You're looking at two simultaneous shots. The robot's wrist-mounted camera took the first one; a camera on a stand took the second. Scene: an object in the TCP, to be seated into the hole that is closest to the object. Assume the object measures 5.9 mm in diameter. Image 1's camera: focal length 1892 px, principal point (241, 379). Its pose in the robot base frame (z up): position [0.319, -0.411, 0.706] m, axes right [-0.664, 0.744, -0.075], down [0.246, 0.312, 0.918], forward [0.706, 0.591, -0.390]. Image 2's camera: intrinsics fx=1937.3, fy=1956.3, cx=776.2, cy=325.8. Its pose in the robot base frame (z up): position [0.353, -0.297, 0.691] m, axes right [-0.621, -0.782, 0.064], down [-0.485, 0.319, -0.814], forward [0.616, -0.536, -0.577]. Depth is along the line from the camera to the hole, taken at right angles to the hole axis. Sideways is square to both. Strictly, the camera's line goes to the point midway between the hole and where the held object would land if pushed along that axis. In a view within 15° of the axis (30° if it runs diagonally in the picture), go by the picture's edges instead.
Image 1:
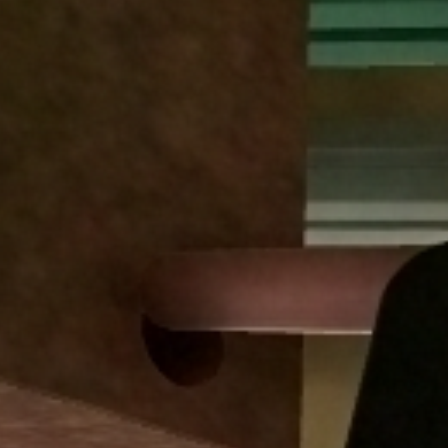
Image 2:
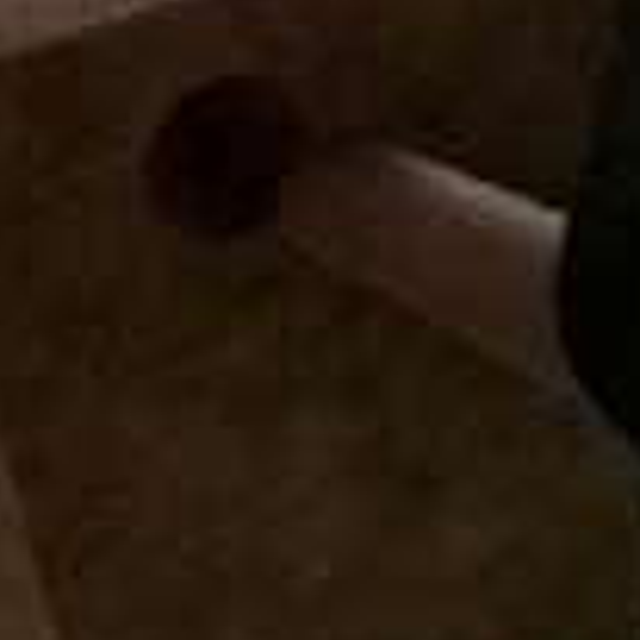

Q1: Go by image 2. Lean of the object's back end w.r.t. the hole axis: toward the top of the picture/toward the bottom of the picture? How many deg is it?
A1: up, 7°
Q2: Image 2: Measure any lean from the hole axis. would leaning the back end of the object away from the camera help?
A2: yes
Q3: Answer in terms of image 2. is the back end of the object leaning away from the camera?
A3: no
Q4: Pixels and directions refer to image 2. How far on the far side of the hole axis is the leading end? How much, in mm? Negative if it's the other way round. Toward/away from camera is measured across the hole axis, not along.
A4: +4.0
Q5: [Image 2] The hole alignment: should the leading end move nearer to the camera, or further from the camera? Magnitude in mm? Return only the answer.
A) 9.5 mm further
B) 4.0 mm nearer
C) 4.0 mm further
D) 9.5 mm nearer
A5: B
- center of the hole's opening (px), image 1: (183, 336)
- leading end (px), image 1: (158, 290)
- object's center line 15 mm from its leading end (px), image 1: (286, 290)
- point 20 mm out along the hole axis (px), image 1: (364, 263)
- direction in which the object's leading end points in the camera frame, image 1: [-0.64, -0.03, 0.76]
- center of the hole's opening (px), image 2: (232, 158)
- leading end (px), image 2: (328, 188)
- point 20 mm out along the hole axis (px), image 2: (462, 382)
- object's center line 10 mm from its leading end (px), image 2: (423, 233)
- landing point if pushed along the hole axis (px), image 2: (314, 175)
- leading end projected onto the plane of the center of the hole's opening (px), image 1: (147, 295)
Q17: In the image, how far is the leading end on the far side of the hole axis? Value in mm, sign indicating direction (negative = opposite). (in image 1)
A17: -1.8
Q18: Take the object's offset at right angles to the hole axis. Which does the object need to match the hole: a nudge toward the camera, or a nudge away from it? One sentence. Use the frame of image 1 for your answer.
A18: It needs a nudge away from the camera.
